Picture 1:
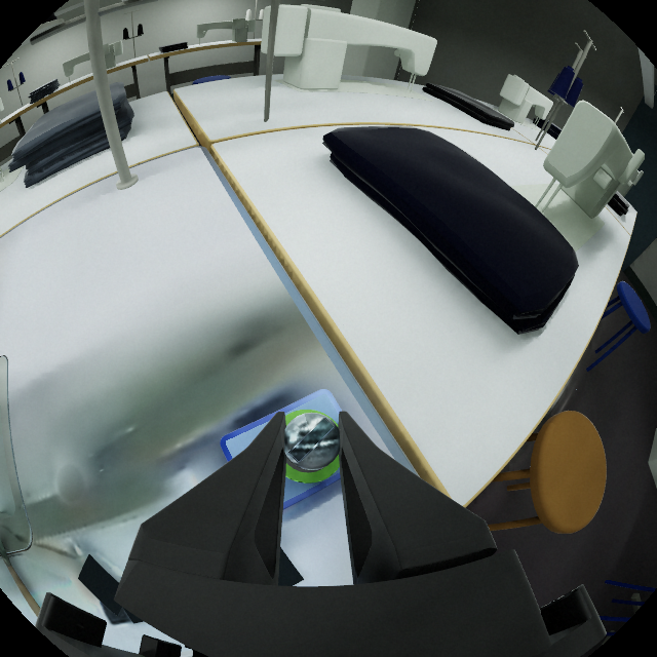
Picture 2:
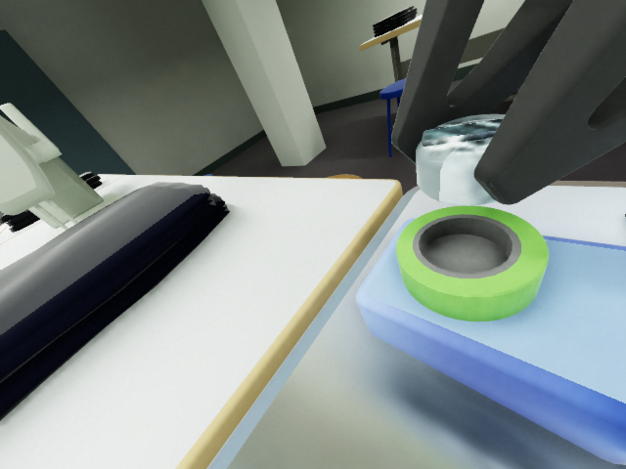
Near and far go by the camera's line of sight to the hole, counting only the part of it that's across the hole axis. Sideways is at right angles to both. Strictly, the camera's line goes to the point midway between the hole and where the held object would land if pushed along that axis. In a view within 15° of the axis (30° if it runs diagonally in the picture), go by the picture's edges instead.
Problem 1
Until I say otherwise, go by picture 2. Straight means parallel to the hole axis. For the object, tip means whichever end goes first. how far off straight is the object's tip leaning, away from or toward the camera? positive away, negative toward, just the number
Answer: +3°

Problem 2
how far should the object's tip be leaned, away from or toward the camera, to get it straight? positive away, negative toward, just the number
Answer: -3°

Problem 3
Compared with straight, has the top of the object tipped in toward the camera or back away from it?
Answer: It has tipped 3 degrees in toward the camera.

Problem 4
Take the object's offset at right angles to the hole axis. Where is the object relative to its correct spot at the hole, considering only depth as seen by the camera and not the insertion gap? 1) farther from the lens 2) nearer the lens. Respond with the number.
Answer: 1

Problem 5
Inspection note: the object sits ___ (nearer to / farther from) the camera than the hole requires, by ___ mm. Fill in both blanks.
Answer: Farther from, 1 mm

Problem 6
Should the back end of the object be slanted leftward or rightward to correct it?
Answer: It should be slanted leftward.

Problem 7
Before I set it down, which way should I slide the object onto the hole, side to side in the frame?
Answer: Left

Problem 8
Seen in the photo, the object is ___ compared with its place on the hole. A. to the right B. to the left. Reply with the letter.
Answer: A

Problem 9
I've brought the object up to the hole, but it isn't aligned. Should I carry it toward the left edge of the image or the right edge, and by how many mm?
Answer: The left edge, 1 mm
